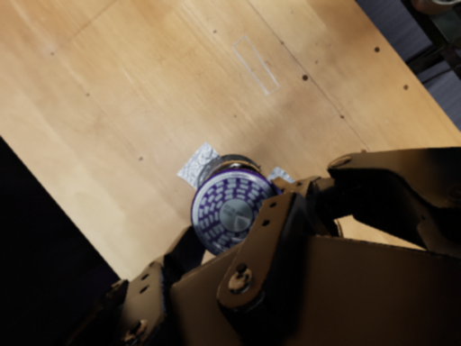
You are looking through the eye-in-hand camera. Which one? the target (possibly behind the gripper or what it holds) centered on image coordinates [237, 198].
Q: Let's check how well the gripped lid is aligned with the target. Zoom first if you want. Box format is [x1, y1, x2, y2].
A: [180, 120, 330, 270]
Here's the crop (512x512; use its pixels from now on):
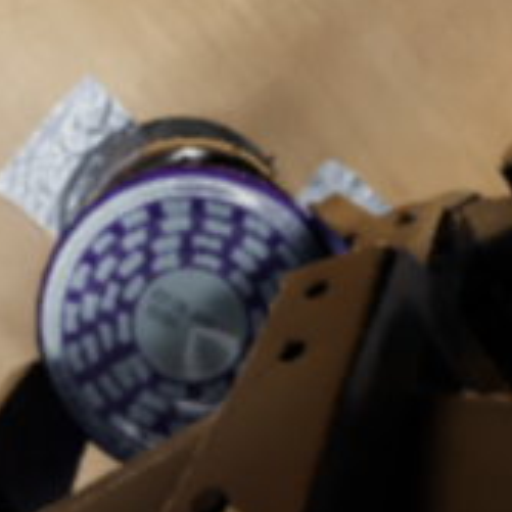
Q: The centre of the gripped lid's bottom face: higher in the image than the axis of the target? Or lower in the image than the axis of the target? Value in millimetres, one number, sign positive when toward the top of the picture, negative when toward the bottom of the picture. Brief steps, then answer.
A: Leading end at [192, 316], target at [195, 266]
Gap along the axis ≈ 21.0 mm
Pushed straight on, it lands at [187, 297]
Its miss has a component of 31.6 px toward the bottom of the picture
Scale that way ≈ 3.91 px/mm
Offset = 31.6 / 3.91 = 8.1 mm
So: -8.1
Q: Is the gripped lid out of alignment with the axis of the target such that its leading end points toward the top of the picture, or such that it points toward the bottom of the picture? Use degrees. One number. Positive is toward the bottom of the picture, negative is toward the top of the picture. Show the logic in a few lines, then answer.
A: Leading end at [192, 316]
10 mm back along its center line: [189, 328]
If it were straight, that would be at [195, 327]
The difference has a component of 1.2 px toward the bottom of the picture
At about 4.93 px/mm, that's 1.2 / 4.93 = 0.2 mm
Its back end leans asin(0.2 / 10) = 1° that way, so its leading end points toward the top of the picture
So: -1
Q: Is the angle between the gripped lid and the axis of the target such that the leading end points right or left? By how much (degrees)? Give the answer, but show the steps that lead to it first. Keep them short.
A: Leading end at [192, 316]
10 mm back along its center line: [189, 328]
If it were straight, that would be at [195, 327]
The difference has a component of 5.7 px left
At about 4.91 px/mm, that's 5.7 / 4.91 = 1.2 mm
Its back end leans asin(1.2 / 10) = 7° that way, so its leading end points right
So: Right, 7°
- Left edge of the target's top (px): [77, 266]
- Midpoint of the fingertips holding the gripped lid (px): [196, 315]
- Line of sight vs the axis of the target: 9°
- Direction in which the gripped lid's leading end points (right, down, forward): [0.09, -0.02, 1.00]
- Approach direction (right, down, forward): [-0.02, 0.01, 1.00]
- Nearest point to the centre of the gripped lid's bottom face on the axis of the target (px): [201, 279]
